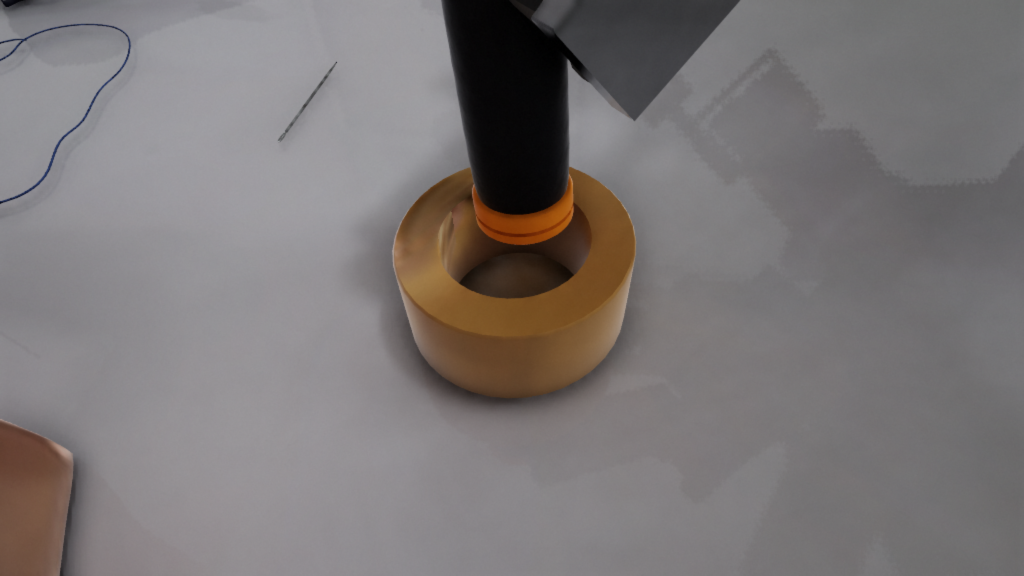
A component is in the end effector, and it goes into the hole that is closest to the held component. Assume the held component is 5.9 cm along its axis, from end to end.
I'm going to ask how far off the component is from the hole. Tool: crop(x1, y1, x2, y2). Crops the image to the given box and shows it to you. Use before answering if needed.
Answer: crop(280, 0, 780, 500)
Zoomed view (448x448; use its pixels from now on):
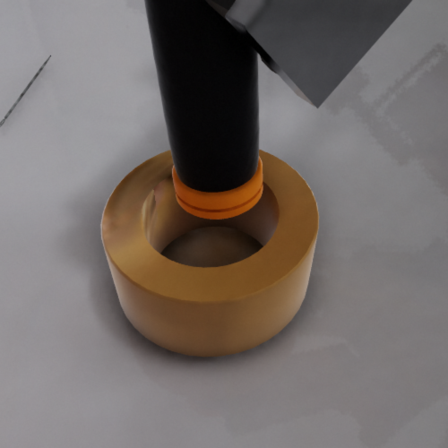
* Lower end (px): [219, 190]
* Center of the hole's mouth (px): [210, 212]
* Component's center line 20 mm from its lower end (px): [210, 103]
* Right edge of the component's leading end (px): [262, 187]
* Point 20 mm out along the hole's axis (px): [208, 133]
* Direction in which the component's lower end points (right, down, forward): [0.09, 0.67, 0.73]
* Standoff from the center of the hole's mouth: 2.7 mm
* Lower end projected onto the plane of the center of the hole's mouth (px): [219, 200]
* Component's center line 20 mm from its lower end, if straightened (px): [218, 107]
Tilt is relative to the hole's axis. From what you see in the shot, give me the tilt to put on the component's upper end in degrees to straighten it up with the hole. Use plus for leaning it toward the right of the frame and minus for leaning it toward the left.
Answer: 4°
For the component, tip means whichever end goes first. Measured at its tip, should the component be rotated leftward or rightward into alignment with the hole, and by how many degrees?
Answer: Leftward, 4°
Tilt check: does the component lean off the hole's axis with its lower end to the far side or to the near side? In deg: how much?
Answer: 4 degrees to the near side
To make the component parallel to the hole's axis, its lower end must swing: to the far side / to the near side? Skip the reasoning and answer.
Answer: Far side
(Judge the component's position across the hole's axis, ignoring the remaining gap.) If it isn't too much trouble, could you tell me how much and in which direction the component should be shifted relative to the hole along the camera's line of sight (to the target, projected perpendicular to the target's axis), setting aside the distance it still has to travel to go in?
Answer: 3.4 mm toward the camera
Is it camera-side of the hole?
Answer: No.
